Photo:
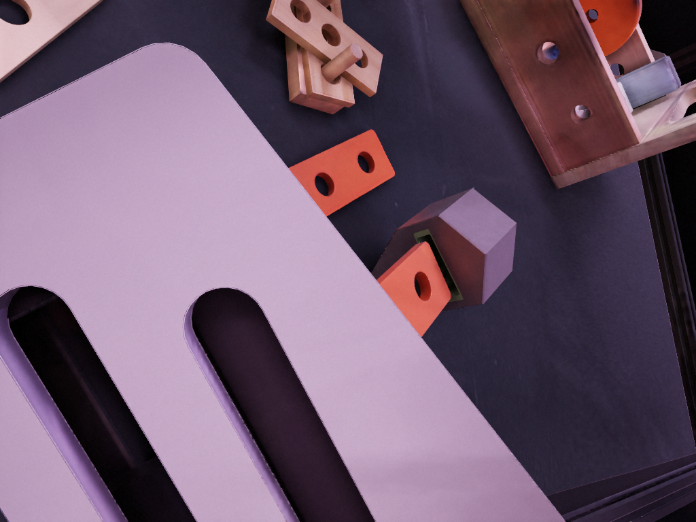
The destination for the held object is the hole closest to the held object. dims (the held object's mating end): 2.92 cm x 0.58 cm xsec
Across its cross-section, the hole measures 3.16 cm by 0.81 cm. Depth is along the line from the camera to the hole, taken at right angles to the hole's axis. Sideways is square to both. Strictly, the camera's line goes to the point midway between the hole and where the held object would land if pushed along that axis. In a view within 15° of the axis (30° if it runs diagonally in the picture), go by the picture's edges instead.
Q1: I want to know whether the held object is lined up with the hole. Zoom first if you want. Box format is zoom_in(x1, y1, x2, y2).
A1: zoom_in(350, 190, 490, 330)
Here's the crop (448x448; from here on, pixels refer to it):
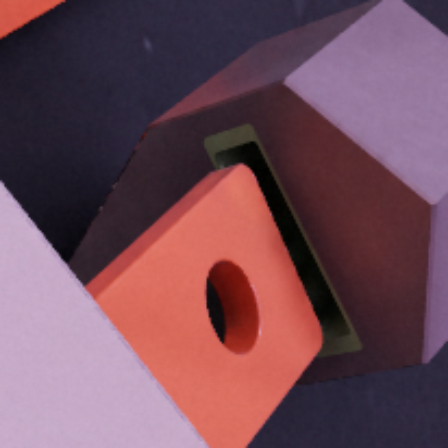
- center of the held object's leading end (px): (270, 253)
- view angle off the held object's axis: 34 deg
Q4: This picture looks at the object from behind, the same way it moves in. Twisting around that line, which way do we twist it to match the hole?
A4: Counterclockwise.
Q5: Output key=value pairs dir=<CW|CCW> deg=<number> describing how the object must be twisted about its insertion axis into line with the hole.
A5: dir=CCW deg=3
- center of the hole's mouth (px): (282, 244)
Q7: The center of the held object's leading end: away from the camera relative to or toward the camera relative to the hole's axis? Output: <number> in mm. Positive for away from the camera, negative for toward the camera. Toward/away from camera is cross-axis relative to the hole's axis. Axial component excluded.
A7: -2.0
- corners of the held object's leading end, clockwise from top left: (213, 169), (248, 159), (327, 337), (292, 344)
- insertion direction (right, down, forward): [0.60, -0.45, 0.66]
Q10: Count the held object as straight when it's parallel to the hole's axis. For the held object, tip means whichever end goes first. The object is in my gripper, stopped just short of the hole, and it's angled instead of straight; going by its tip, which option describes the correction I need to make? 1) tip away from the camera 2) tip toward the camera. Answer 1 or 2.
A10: 2
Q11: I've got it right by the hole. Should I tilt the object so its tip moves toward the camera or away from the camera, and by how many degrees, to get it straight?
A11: Tip toward the camera, 8°
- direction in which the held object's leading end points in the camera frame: [0.51, -0.40, 0.76]
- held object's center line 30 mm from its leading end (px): (180, 352)
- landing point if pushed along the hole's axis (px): (289, 236)
